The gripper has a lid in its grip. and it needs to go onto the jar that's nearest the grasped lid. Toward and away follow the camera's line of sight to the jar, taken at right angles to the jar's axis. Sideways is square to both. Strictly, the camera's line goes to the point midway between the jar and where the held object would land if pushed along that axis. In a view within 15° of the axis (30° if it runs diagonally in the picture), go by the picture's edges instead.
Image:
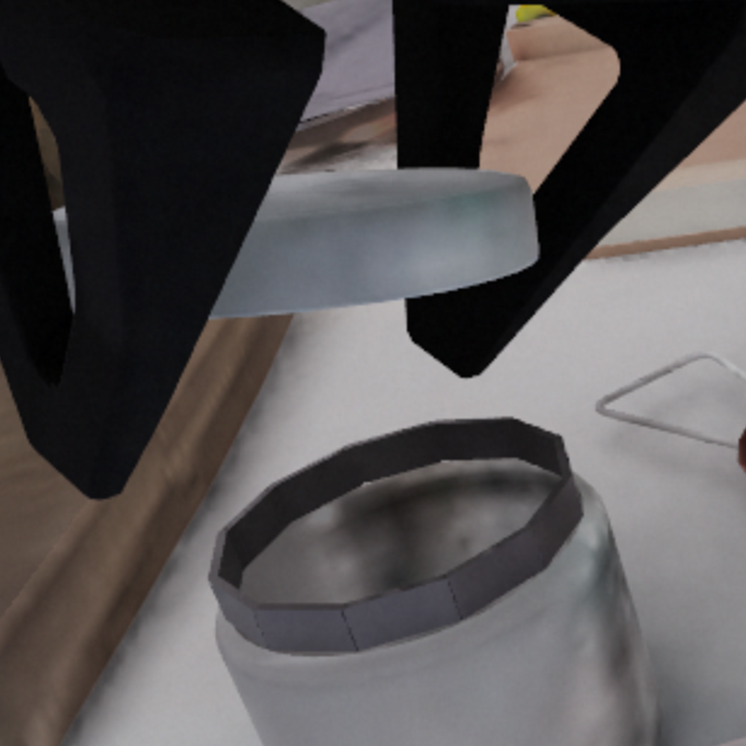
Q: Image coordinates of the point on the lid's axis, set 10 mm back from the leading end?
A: (296, 198)

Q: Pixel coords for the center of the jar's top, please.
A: (393, 504)

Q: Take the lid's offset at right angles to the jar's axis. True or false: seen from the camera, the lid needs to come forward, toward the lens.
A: False

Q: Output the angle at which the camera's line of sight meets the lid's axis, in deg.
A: 82

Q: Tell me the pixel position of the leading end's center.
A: (307, 273)

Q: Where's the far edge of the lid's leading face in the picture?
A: (291, 246)

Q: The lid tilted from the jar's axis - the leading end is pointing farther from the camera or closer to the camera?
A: closer

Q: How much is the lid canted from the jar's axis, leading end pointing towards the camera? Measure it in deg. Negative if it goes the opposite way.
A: 8

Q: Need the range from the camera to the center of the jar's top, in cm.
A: 23.1 cm

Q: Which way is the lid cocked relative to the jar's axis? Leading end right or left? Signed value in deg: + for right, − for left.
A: -11

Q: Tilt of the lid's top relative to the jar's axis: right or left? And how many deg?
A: 11° right

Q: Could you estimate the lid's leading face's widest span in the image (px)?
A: 487

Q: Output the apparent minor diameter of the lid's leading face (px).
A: 67
